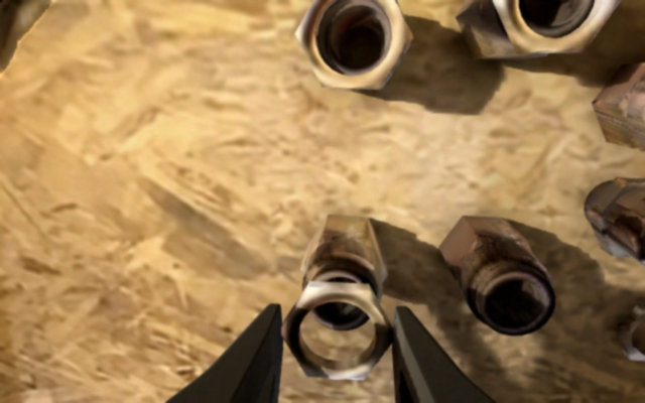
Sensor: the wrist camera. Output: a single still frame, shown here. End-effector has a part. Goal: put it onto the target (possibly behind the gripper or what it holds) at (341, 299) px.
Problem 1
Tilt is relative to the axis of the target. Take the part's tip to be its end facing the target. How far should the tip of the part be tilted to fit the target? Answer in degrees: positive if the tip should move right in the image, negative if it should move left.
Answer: +2°
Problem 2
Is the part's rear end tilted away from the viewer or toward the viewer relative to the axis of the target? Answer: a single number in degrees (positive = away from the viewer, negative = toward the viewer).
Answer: 0
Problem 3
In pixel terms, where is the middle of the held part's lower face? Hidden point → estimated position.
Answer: [337, 327]
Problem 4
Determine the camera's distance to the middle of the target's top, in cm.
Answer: 13.4 cm
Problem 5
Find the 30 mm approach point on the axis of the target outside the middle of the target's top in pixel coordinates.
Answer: [335, 361]
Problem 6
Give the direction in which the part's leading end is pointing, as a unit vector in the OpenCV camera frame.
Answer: [0.05, -0.26, 0.97]
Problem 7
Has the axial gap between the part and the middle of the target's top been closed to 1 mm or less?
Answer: No
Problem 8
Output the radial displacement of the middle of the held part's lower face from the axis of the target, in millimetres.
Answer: 1.9
